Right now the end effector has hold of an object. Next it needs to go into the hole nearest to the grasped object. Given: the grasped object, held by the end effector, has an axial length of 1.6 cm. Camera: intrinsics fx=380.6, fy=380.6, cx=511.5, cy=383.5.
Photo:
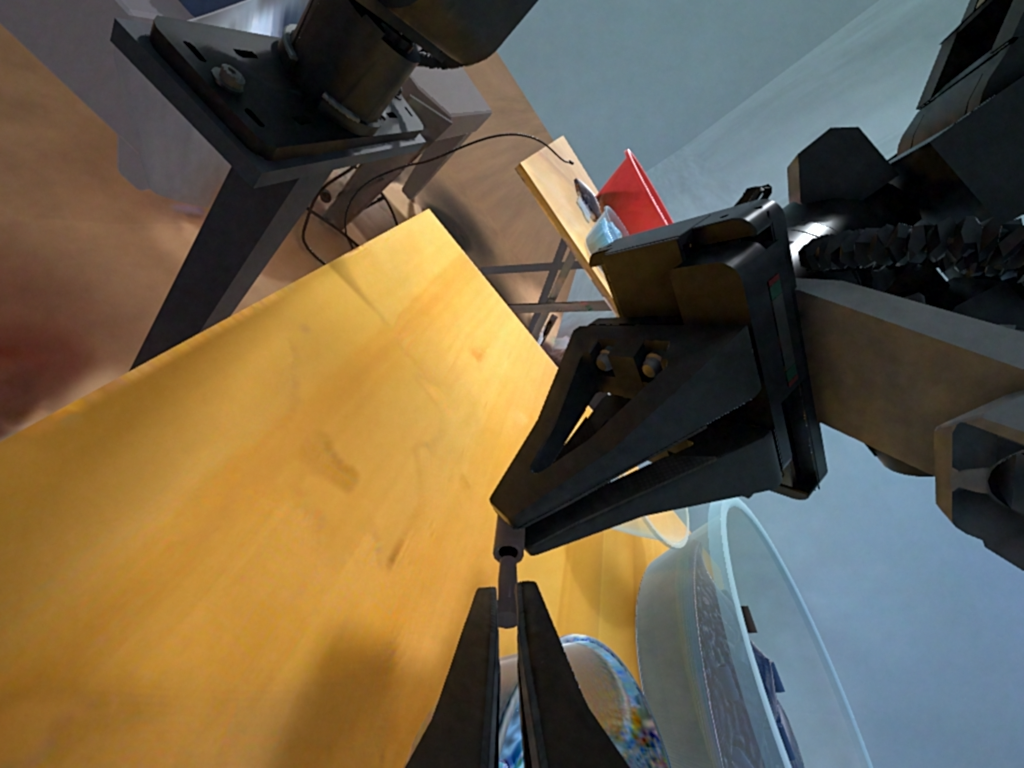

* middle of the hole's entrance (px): x=508, y=554
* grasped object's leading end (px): x=508, y=561
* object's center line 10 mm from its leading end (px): x=507, y=596
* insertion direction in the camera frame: [0.08, -0.41, 0.91]
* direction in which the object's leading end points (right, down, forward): [0.01, -0.44, 0.90]
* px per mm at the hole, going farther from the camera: 2.7
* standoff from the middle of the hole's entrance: 1 mm
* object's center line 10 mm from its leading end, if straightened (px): x=504, y=595
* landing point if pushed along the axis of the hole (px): x=508, y=558
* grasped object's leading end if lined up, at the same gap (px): x=507, y=557
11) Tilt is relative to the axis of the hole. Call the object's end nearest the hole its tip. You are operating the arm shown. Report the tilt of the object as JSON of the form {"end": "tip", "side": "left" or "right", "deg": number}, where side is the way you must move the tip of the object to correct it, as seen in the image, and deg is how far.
{"end": "tip", "side": "right", "deg": 4}
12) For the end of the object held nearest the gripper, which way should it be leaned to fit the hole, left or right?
left
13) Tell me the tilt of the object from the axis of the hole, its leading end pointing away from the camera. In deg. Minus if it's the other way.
-2
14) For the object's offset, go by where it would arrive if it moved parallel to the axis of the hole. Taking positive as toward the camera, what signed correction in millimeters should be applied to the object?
+2 mm
